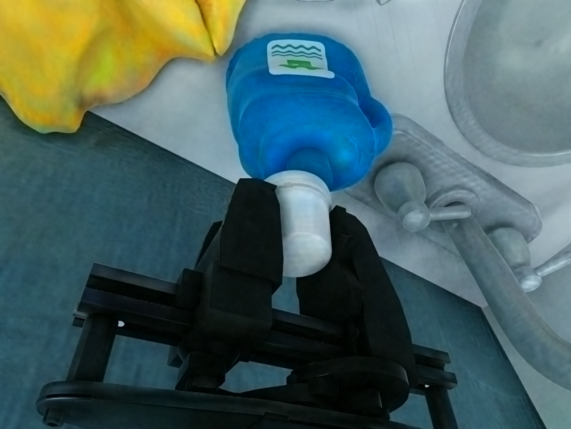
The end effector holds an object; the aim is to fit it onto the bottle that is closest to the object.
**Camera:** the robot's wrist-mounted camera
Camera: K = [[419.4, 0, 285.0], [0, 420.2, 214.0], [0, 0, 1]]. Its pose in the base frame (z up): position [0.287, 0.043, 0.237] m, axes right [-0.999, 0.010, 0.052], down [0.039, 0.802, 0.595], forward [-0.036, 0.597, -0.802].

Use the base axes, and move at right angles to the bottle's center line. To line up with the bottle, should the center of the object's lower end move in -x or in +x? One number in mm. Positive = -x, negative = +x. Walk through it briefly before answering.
Move right ≈ 7.5 mm, along [-0.99, -0.14, 0.00]
Move away from the camera ≈ 2.7 mm, along [-0.14, 0.99, 0.00]
x: 7.5 × -0.99 + 2.7 × -0.14 = -7.8 mm
=> 7.8
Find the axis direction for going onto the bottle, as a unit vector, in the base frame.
[0.00, 0.00, -1.00]
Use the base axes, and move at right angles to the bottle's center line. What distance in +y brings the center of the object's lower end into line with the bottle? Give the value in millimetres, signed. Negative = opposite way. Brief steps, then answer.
Move right ≈ 7.5 mm, along [-0.99, -0.14, 0.00]
Move away from the camera ≈ 2.7 mm, along [-0.14, 0.99, 0.00]
y: 7.5 × -0.14 + 2.7 × 0.99 = 1.6 mm
=> 1.6
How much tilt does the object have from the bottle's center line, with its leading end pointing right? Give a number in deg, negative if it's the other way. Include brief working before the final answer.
Leading end at [291, 200]
20 mm back along its center line: [297, 246]
If it were straight, that would be at [295, 240]
The difference has a component of 0.4 px right
At about 3.52 px/mm, that's 0.4 / 3.52 = 0.1 mm
Its back end leans asin(0.1 / 20) = 0° that way
=> 0
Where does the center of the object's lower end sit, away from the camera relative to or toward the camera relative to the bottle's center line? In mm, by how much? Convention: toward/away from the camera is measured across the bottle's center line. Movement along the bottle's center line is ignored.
toward, 2.7 mm
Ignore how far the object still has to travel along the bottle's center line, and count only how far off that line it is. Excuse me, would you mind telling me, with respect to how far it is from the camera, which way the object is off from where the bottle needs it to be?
Too near the camera
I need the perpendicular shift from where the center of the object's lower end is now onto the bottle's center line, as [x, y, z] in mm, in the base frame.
[-7.8, 1.7, 0.0]
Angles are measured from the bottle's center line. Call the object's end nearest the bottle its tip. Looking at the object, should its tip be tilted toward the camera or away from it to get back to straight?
away
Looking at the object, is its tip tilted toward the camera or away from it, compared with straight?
toward
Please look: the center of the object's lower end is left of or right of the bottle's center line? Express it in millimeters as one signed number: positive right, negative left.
-7.5
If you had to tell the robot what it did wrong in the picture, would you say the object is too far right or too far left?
I'd say it's too far left.
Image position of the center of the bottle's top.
[311, 183]
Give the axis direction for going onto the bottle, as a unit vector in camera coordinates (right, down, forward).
[-0.05, -0.60, 0.80]
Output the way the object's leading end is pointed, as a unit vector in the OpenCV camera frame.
[-0.08, -0.69, 0.72]
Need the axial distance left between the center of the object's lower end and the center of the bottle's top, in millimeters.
12.4 mm
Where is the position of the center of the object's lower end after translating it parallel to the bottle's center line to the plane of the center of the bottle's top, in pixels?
[288, 179]
